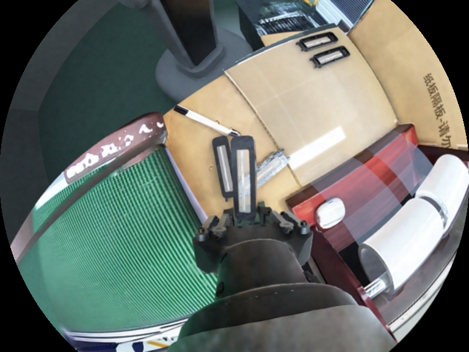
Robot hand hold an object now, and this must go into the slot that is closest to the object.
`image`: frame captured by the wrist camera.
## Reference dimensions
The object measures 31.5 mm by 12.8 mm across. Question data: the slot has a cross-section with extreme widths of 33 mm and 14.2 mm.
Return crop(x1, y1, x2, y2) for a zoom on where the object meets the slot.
crop(180, 140, 300, 260)
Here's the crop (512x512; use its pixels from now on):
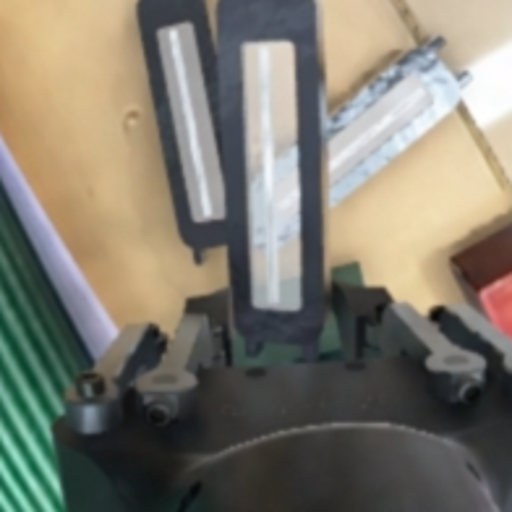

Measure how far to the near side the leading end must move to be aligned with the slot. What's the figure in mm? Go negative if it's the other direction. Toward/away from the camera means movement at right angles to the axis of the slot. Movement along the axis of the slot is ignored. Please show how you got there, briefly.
Leading end at (282, 355), slot at (300, 366)
Gap along the axis ≈ 3.9 mm
Pushed straight in, it lands at (285, 365)
Its miss has a component of 5.8 px to the far side
Scale that way ≈ 1.23 px/mm
Offset = 5.8 / 1.23 = 4.7 mm
=> 4.7

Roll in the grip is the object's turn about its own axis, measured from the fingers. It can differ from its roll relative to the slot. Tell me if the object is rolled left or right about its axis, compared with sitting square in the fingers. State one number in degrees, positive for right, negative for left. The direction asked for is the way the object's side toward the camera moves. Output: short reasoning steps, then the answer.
Across its leading end, its midline runs from (248, 352) to (317, 358)
Square in the fingers, that would run from (247, 357) to (318, 353)
So it's rolled about 18° left
=> -18

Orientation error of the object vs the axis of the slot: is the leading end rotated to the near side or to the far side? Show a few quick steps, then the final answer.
If it were straight, the object would be seen about 66° from end-on
It's seen about 65° from end-on
Its tail end leans 66 - 65 = 1° to the near side, so its leading end points to the far side
=> far side

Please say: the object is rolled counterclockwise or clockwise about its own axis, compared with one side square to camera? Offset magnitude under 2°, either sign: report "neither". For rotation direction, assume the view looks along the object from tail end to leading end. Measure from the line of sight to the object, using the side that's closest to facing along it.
clockwise

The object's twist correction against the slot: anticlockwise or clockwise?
The twist correction is anticlockwise.

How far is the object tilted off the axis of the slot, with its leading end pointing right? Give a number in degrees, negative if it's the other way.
-14

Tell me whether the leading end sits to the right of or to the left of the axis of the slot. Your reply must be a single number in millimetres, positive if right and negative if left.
-4.7

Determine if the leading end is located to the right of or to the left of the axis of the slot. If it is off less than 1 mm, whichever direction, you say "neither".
left
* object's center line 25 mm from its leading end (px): (280, 287)
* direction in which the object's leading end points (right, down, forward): [0.05, 0.99, 0.15]
